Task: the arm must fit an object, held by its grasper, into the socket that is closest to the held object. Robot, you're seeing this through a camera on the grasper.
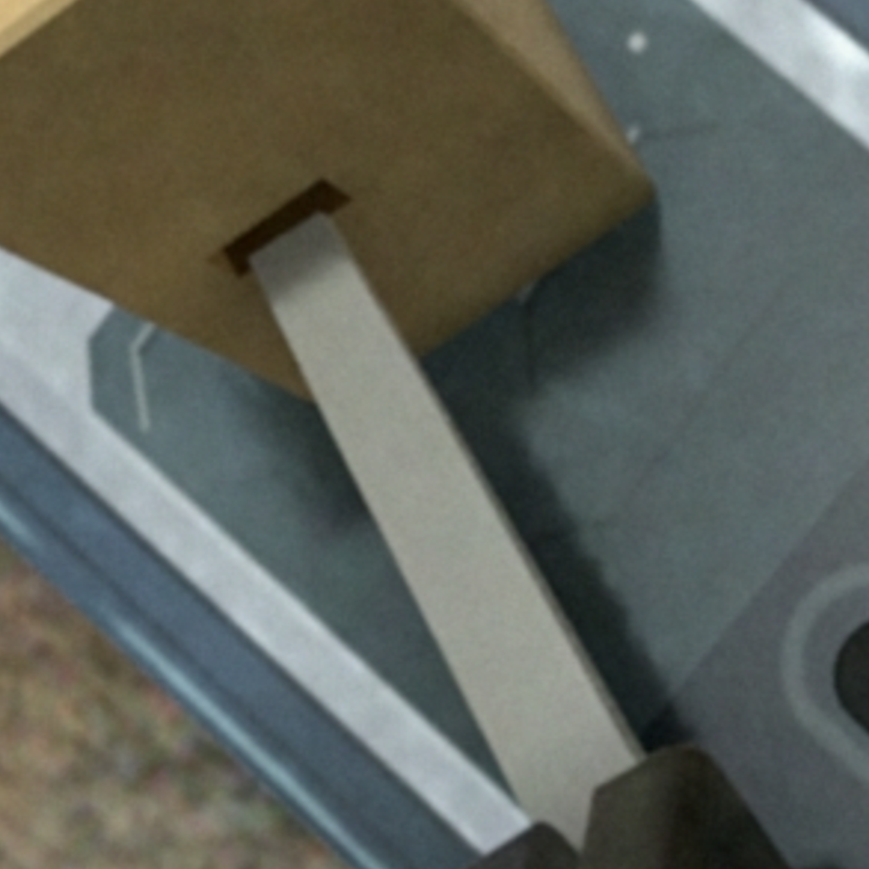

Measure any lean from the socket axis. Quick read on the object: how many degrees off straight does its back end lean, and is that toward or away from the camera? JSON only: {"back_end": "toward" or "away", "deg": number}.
{"back_end": "away", "deg": 3.3}

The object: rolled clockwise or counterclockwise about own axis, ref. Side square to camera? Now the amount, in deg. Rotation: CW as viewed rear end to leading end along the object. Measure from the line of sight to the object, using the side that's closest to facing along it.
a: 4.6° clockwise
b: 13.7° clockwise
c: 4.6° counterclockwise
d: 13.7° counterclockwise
d

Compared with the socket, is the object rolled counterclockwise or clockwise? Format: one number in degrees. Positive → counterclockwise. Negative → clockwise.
-1.4

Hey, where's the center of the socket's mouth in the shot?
x=279, y=229

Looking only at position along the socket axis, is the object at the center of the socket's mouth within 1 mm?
Yes

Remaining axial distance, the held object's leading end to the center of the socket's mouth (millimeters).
1 mm

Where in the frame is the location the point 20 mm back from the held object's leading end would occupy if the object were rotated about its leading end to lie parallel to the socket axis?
x=436, y=499

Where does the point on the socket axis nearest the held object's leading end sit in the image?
x=284, y=237

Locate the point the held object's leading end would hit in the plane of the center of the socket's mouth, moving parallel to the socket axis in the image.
x=285, y=230
